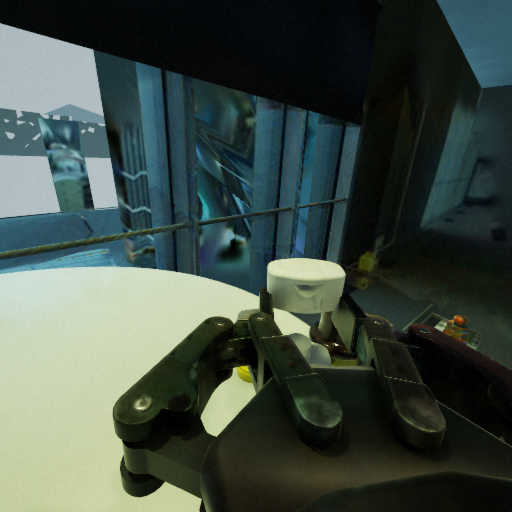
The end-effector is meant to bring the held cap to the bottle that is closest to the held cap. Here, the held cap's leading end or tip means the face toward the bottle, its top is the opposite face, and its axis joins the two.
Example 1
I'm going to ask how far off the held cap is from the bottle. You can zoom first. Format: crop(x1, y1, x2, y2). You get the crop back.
crop(230, 190, 390, 350)
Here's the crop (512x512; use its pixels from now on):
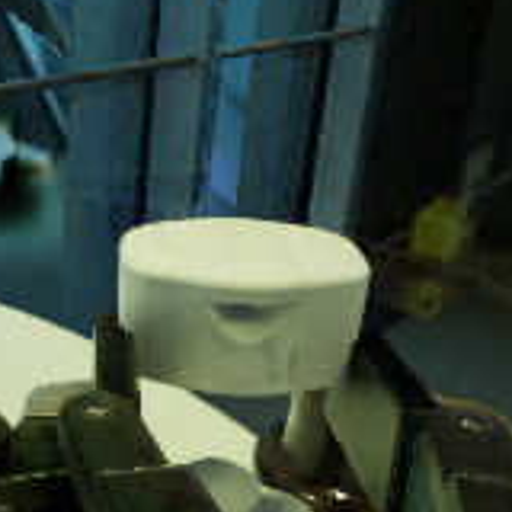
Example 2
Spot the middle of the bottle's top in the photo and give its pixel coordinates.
[218, 484]
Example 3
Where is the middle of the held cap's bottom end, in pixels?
[231, 352]
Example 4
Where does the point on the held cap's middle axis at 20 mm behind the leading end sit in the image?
[241, 262]
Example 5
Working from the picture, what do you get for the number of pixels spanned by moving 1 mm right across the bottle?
4.8
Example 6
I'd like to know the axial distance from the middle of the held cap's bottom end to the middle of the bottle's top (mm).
32.0 mm
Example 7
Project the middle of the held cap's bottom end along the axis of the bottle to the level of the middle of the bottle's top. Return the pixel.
[218, 482]
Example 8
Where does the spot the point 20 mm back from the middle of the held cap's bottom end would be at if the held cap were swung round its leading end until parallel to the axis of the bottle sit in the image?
[240, 261]
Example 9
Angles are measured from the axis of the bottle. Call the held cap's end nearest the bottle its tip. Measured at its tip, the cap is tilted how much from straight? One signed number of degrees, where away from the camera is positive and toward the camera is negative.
+2.1°
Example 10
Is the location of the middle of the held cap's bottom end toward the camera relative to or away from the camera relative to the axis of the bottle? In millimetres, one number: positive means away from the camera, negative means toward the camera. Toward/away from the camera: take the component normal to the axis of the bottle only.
0.5
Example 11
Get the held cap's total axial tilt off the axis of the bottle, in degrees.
2.1°
